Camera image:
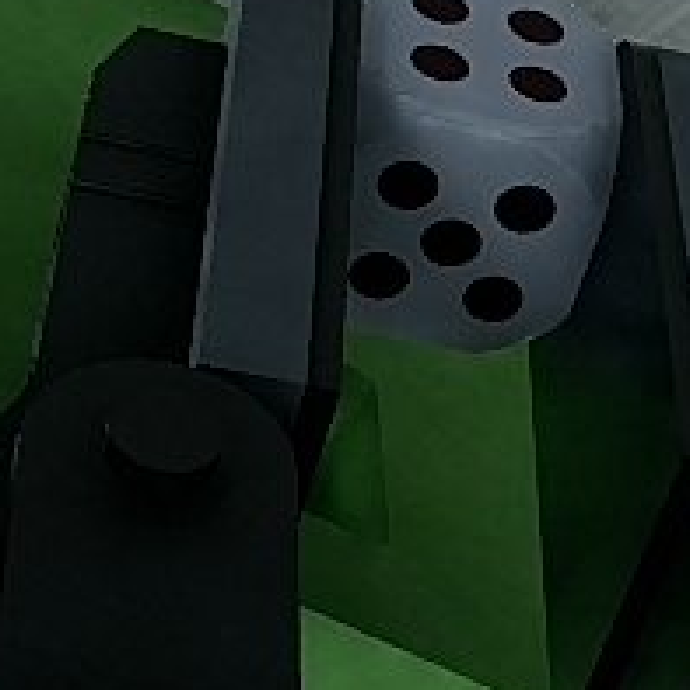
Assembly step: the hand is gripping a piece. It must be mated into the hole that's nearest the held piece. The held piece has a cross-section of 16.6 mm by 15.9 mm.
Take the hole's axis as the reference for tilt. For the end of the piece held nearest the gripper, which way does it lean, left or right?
left

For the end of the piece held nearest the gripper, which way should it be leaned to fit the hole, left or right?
right

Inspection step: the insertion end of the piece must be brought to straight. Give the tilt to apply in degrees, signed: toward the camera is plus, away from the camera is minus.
12°

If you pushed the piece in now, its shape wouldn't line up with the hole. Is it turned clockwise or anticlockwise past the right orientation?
It's turned clockwise past it.

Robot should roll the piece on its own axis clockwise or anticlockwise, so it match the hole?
anticlockwise

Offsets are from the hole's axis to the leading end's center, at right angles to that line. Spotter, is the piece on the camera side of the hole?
Yes

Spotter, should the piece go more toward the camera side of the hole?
No

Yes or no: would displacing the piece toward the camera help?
No
